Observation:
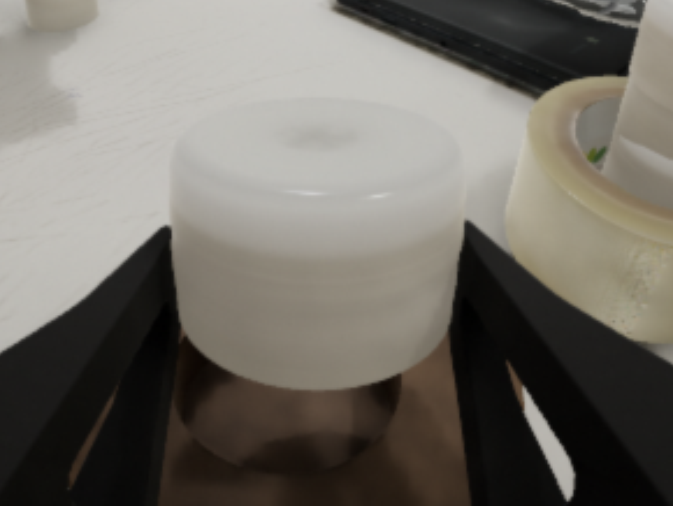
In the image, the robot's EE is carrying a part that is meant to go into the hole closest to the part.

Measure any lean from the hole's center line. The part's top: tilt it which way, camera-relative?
Toward the camera.
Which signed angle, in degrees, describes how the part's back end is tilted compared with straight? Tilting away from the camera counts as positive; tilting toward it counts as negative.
+14°
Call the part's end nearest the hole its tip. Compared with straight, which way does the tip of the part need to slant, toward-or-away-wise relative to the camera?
Away from the camera
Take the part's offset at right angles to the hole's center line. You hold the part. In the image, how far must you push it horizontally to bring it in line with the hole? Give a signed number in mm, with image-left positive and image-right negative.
+6.2 mm
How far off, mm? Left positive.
-6.2 mm
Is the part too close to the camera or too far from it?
Too close
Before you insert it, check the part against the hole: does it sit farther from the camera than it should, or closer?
Closer
